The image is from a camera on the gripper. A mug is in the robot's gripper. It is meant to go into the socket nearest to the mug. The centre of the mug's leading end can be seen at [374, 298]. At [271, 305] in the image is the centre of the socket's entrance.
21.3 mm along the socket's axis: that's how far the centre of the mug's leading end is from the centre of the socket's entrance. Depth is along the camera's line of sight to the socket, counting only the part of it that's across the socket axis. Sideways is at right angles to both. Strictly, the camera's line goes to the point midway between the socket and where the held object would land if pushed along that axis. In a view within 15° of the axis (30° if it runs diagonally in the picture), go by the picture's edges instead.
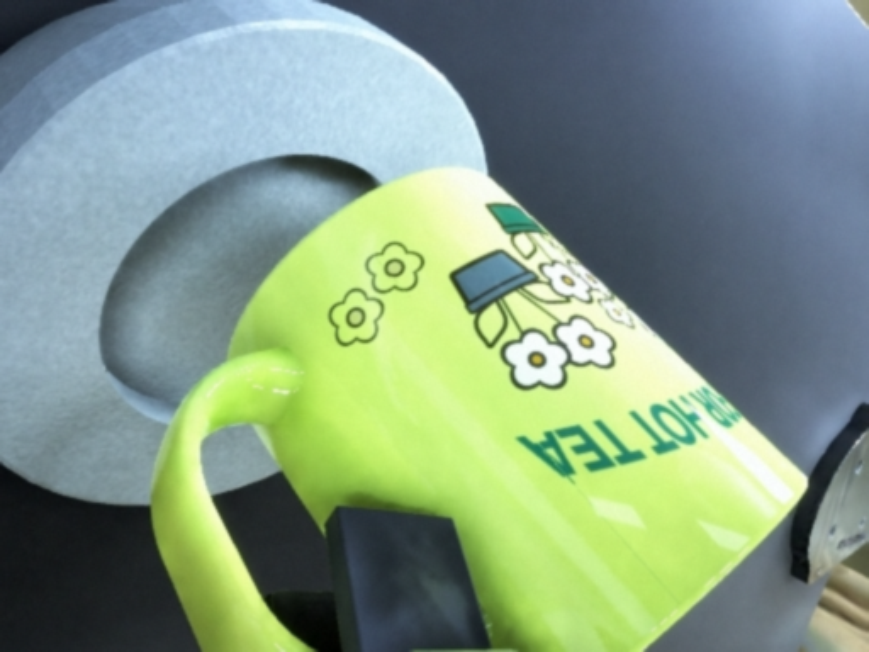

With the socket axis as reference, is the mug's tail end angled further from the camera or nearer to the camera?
further
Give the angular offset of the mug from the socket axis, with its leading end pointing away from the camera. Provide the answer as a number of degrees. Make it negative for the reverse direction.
-11.9
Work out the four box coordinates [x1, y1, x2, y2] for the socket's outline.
[99, 155, 407, 428]
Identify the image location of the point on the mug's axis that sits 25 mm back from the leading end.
[434, 370]
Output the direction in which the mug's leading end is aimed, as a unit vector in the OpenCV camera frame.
[-0.61, -0.70, 0.38]
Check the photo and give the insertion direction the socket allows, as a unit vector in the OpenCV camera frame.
[-0.58, -0.59, 0.56]
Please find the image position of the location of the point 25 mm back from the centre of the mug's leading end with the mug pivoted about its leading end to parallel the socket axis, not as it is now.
[431, 359]
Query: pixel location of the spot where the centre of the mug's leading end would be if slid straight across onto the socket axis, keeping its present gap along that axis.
[310, 353]
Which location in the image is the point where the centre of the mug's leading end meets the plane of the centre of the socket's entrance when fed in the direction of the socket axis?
[332, 253]
